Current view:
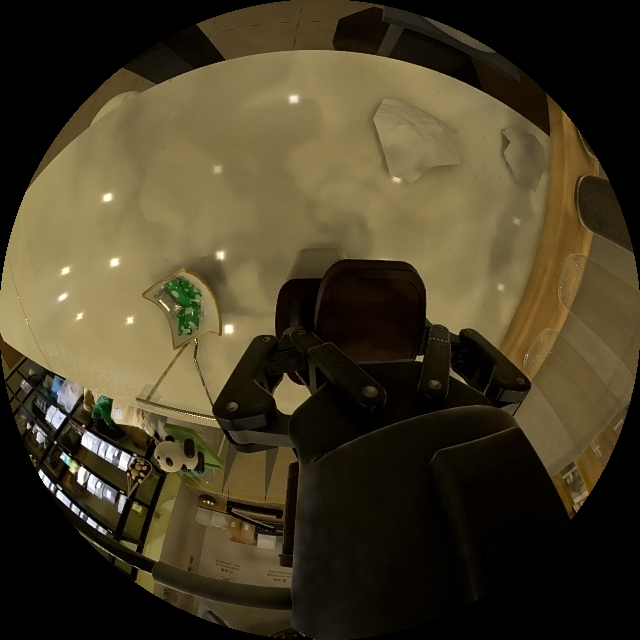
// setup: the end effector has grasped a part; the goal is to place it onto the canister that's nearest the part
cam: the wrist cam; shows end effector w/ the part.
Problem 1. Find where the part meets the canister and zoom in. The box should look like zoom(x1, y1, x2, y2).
zoom(270, 170, 560, 460)
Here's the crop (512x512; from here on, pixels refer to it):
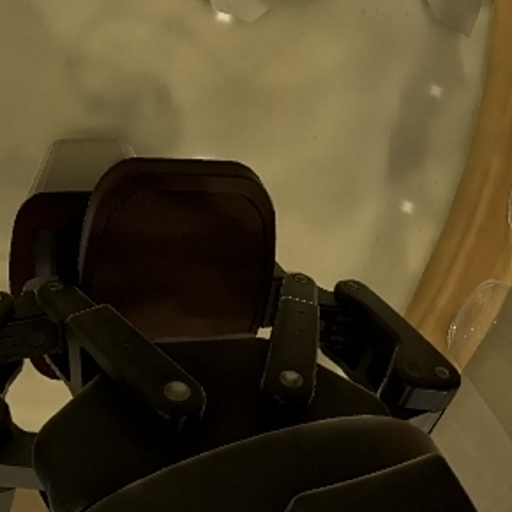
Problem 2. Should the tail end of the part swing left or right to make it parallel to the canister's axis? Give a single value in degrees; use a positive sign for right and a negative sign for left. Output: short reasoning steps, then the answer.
Leading end at x=173, y=288
10 mm back along its center line: x=177, y=303
If it were straight, that would be at x=178, y=303
The difference has a component of 0.3 px left
At about 2.81 px/mm, that's 0.3 / 2.81 = 0.1 mm
Its tail end leans asin(0.1 / 10) = 1° that way, so its leading end points right
Answer: 1
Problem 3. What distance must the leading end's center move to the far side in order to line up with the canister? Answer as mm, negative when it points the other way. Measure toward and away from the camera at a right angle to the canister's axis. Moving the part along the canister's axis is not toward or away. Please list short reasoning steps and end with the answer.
Leading end at x=173, y=288, canister at x=90, y=300
Gap along the axis ≈ 8.9 mm
Pushed straight on, it lands at x=168, y=275
Its miss has a component of 11.8 px to the near side
Scale that way ≈ 2.11 px/mm
Offset = 11.8 / 2.11 = 5.6 mm
Answer: 5.6
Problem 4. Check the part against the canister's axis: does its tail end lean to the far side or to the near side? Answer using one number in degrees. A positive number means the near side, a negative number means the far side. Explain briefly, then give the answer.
If it were straight, the part would be seen about 35° from end-on
It's seen about 35° from end-on
Its tail end leans 35 - 35 = 0°
Answer: 0
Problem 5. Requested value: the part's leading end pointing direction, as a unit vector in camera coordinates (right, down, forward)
[0.01, -0.49, 0.87]
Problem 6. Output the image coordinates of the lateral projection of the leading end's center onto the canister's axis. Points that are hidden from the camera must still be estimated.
x=91, y=314
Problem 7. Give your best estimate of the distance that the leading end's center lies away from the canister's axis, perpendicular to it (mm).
32.6 mm
